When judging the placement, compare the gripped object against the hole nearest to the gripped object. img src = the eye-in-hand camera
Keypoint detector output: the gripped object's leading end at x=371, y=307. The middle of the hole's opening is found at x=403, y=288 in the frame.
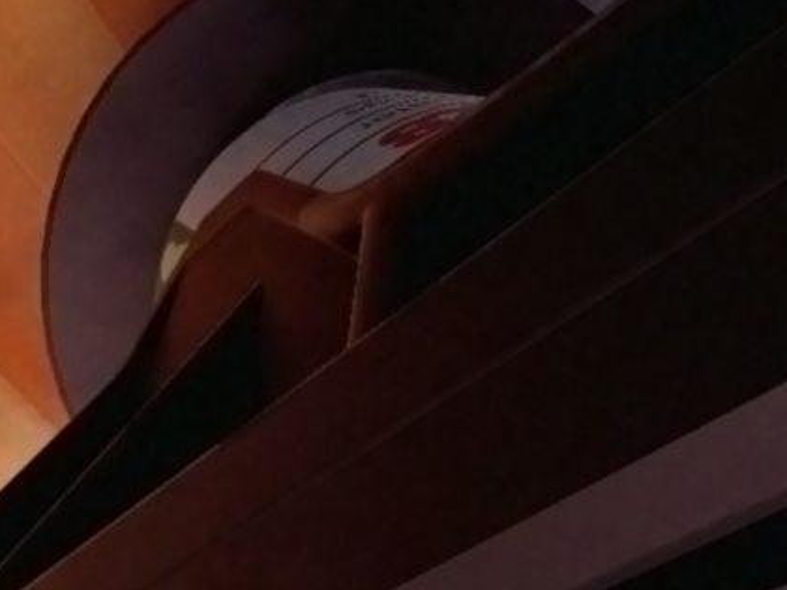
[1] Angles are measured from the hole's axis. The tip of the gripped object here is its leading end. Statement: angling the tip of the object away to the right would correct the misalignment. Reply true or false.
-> true
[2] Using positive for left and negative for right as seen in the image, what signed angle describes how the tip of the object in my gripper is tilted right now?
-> 13°
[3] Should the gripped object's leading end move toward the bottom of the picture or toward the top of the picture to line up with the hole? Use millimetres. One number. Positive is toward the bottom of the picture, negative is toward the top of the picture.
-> -2
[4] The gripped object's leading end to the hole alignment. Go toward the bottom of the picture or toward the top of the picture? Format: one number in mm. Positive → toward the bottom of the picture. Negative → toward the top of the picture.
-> -2
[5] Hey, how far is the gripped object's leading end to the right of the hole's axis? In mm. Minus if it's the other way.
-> -7
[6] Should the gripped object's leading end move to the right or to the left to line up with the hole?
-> right
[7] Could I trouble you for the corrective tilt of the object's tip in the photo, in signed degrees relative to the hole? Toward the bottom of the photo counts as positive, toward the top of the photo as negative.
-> +7°
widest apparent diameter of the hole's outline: 430 px
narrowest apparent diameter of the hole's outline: 421 px
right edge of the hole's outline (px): x=606, y=284
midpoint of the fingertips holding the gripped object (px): x=449, y=326
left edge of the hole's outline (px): x=180, y=293
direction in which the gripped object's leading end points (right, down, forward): [-0.45, -0.21, 0.87]
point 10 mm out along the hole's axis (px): x=414, y=294
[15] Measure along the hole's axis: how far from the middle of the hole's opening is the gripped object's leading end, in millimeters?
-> Unclear when looking along the axis: probably 0 to 15 mm. A look from the side would help.
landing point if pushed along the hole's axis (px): x=362, y=301
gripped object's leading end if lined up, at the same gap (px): x=414, y=294
